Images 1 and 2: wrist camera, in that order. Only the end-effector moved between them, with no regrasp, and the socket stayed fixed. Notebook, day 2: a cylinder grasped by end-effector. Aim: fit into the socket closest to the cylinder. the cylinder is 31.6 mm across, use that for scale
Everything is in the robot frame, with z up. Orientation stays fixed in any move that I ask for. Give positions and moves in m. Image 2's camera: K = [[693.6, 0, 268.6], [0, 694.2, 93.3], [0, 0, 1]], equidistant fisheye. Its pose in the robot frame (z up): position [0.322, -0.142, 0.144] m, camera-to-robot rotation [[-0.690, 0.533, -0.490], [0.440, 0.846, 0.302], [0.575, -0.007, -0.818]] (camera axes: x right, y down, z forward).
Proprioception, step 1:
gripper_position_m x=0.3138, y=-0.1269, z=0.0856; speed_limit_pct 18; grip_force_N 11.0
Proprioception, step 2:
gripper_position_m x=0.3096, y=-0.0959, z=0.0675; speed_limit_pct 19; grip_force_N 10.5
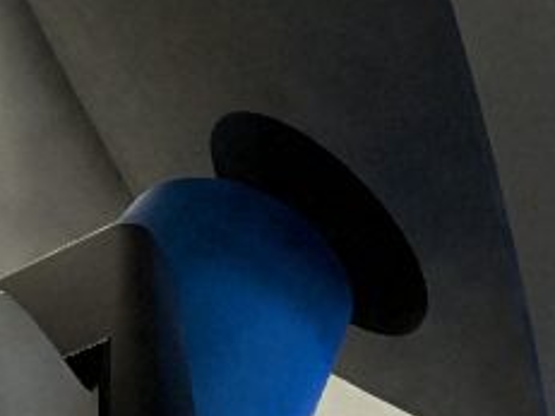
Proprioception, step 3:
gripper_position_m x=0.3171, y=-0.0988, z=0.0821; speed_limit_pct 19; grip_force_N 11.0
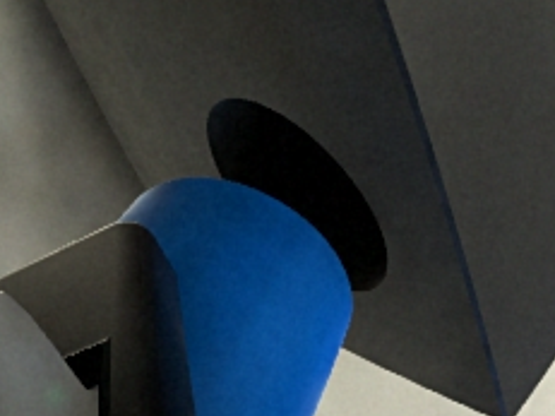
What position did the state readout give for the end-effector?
x=0.3171, y=-0.0988, z=0.0821
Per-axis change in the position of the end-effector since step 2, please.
x=0.0075, y=-0.0029, z=0.0146
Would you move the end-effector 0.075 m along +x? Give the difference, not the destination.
x=0.0750, y=0.0000, z=0.0000
